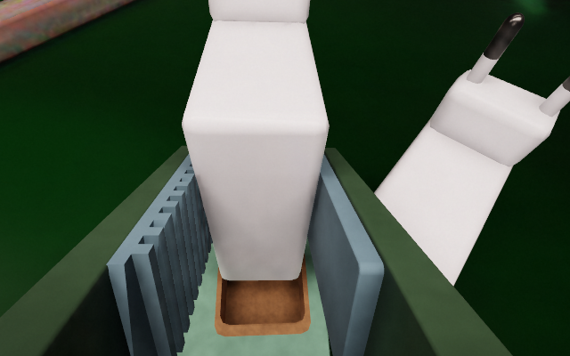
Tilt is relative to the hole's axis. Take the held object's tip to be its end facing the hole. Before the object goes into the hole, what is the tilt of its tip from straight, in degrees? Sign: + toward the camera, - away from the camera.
+9°
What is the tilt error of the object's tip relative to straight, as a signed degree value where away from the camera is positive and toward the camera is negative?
-9°
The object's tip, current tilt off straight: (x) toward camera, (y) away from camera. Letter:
x
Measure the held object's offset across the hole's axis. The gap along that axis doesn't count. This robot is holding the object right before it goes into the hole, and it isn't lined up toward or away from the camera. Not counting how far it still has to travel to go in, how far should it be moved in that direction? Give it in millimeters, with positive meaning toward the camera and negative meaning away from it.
+9.1 mm
